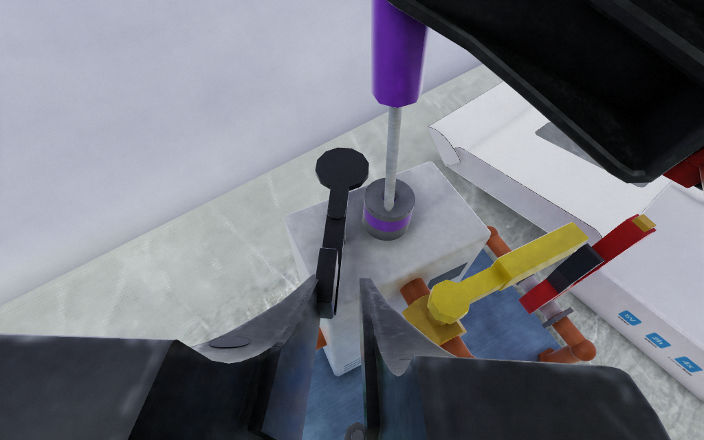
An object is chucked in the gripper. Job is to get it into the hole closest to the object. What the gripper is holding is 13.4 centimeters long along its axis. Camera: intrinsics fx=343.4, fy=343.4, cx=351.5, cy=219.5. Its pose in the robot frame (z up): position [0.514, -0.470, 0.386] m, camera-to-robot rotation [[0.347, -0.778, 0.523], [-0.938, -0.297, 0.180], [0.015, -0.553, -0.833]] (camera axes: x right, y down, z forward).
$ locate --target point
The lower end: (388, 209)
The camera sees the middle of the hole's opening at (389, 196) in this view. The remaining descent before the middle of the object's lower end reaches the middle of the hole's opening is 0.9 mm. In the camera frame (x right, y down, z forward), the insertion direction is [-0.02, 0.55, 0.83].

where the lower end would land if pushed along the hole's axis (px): (388, 210)
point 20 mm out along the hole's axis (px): (394, 172)
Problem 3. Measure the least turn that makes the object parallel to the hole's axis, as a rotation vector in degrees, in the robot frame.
[4, -1, 0]
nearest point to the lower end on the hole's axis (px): (390, 195)
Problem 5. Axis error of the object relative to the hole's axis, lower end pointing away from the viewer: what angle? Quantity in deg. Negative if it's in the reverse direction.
-1
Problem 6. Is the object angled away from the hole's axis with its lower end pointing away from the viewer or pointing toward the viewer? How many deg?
toward, 1 degree
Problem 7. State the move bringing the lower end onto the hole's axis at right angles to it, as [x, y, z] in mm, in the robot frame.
[9.3, 1.9, 0.0]
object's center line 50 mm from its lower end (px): (393, 136)
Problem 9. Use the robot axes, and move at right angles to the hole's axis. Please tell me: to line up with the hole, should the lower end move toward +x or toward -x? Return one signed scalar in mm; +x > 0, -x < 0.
+9.3
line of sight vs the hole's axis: 38 degrees
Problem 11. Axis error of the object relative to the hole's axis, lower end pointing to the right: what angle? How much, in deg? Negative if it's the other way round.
+4
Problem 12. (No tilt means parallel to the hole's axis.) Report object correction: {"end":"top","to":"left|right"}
{"end":"top","to":"right"}
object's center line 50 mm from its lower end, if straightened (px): (401, 139)
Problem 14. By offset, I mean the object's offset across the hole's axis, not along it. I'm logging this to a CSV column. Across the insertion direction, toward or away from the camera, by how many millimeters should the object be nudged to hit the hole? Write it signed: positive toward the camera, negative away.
-9.5
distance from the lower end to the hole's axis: 9.5 mm
